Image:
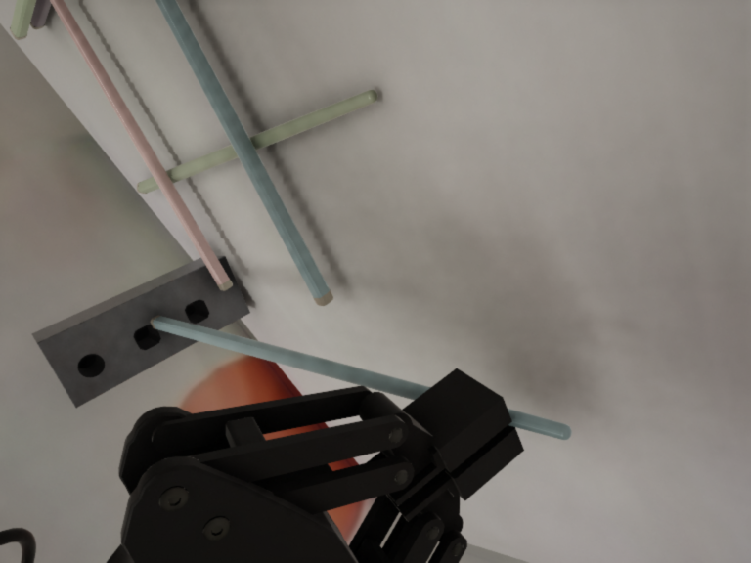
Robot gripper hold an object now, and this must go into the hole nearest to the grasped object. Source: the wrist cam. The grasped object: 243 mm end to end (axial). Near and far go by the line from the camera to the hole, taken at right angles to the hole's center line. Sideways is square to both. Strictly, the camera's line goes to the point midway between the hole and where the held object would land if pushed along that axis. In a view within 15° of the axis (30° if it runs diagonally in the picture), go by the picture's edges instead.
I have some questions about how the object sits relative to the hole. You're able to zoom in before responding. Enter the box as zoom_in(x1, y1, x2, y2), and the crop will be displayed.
zoom_in(110, 270, 210, 370)
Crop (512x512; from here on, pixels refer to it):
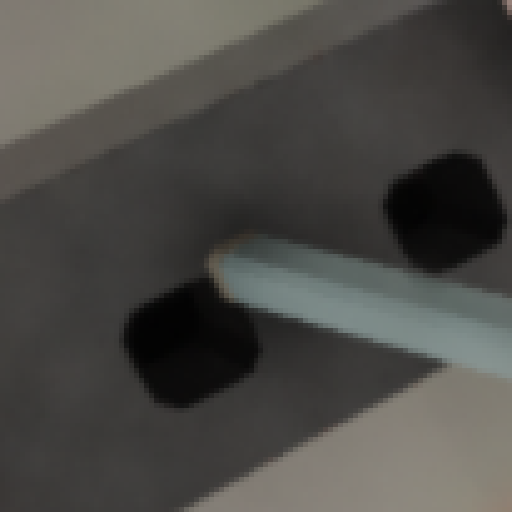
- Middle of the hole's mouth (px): [193, 342]
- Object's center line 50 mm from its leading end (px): [432, 317]
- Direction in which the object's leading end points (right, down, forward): [-0.69, -0.04, 0.72]
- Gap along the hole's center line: 1.0 mm
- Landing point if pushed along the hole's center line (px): [237, 264]
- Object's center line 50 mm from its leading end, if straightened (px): [381, 323]
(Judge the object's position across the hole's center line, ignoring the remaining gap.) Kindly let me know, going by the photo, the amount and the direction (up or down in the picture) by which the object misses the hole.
Up, 9.7 mm
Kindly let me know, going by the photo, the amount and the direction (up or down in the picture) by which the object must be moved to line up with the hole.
Down, 9.7 mm
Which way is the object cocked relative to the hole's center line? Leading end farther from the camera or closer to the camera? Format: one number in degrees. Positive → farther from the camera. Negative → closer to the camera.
-5
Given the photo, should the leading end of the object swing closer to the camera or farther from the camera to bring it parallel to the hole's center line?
Farther
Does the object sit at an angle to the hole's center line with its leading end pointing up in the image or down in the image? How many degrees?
Down, 3°
